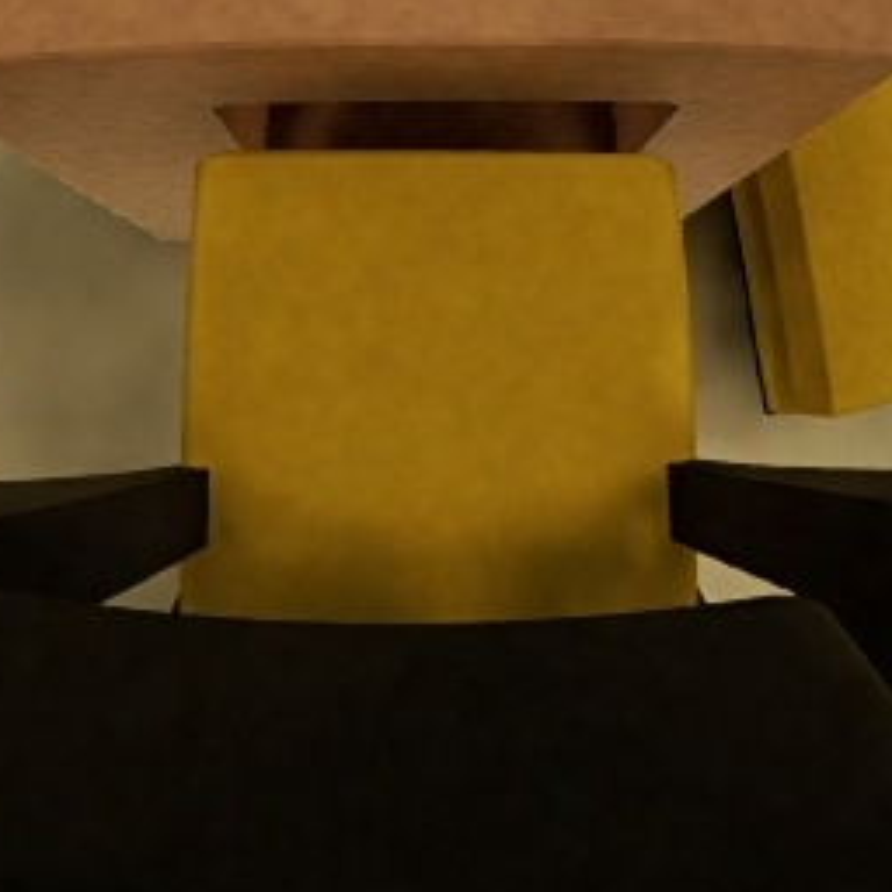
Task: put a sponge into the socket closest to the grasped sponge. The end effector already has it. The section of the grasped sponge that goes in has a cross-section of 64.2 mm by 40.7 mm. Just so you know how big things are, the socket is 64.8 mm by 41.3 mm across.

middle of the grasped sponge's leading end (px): [434, 191]
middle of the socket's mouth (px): [444, 145]
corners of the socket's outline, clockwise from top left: [208, 104], [685, 102], [616, 177], [265, 180]
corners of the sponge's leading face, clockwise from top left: [197, 145], [672, 146], [608, 225], [256, 225]
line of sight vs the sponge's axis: 72.1°
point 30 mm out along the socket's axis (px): [448, 338]
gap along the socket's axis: 8 mm
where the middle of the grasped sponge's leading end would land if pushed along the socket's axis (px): [433, 142]
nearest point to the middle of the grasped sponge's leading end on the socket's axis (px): [445, 193]
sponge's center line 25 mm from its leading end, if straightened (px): [436, 356]
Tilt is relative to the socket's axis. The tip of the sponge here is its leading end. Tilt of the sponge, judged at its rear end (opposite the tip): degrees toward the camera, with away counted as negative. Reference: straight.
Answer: 4.4°
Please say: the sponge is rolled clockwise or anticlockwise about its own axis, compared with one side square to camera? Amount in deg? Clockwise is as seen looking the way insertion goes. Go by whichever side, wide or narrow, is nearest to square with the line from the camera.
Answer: 0.7° clockwise
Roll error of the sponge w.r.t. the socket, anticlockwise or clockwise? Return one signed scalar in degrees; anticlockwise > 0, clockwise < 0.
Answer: +0.3
